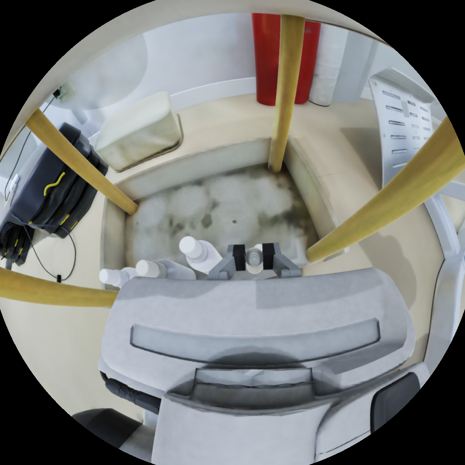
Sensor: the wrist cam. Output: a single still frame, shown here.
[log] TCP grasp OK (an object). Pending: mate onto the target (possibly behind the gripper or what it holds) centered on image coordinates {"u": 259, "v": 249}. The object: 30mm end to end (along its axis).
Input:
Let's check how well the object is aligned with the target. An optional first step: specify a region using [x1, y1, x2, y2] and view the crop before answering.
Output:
[190, 200, 290, 300]
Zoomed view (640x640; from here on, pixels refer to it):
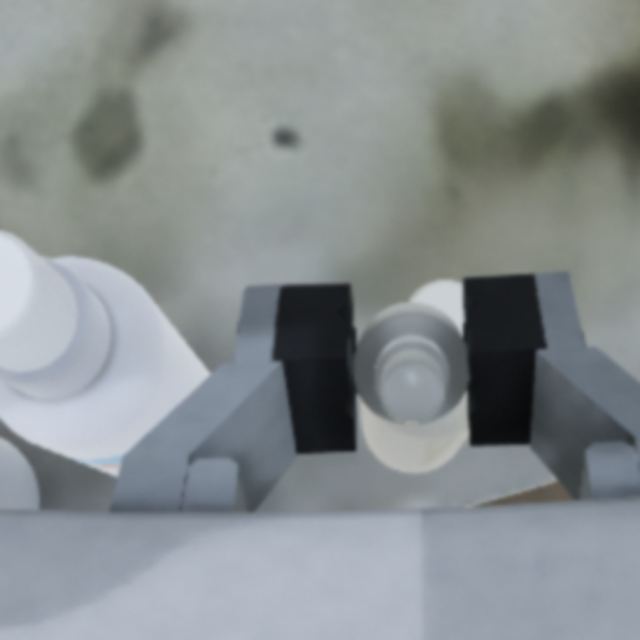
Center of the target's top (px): (446, 316)
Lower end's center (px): (411, 356)
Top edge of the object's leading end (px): (409, 302)
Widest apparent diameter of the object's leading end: 109 px
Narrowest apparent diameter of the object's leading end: 107 px
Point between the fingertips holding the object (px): (408, 308)
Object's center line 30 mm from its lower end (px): (412, 392)
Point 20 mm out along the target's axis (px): (456, 282)
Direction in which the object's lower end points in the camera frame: [0.12, 0.00, 0.99]
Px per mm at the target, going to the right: 6.6
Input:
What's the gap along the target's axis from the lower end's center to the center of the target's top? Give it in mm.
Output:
Can't tell exactly when looking along the axis: about 0 to 9 mm. A side view would help.
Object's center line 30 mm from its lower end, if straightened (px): (421, 306)
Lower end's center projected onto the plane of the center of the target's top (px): (410, 362)
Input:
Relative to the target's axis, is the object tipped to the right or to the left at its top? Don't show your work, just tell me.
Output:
Left
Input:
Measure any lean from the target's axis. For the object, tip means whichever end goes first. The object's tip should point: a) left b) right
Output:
a
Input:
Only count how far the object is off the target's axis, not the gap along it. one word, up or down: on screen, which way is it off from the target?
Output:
down
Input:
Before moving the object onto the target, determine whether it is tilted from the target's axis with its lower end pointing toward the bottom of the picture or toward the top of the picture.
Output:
Up
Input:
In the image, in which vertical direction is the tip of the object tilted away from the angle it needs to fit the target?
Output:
Up
